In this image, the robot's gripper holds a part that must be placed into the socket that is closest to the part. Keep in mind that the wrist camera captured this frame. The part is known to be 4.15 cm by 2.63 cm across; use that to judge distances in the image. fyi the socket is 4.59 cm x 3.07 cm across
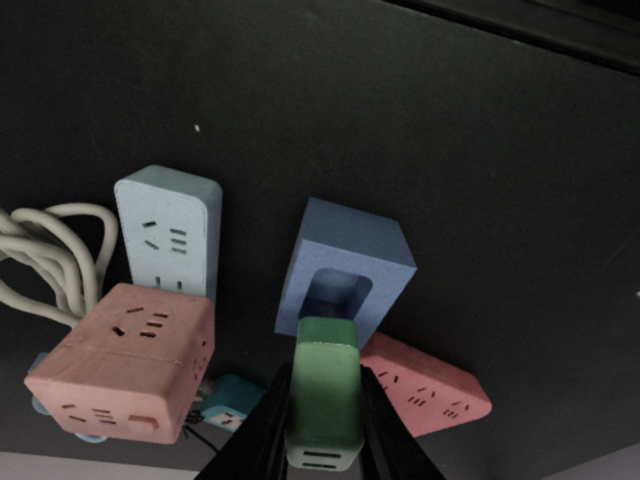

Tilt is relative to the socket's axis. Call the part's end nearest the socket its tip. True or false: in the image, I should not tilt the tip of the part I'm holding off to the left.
False
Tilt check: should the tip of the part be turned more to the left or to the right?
left
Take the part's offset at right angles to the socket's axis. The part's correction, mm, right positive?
3 mm
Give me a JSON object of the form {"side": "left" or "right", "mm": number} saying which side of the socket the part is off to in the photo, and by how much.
{"side": "left", "mm": 3}
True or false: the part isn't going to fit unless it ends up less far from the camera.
True
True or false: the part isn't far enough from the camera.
False
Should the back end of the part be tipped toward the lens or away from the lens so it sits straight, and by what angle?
Toward the lens, 4°
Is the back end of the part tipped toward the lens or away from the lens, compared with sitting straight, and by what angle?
Away from the lens, 4°
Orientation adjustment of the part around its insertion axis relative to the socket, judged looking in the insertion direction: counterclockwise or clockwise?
clockwise
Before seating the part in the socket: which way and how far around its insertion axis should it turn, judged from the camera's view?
clockwise 13°
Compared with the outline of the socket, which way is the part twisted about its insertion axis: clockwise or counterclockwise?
It's twisted counterclockwise.
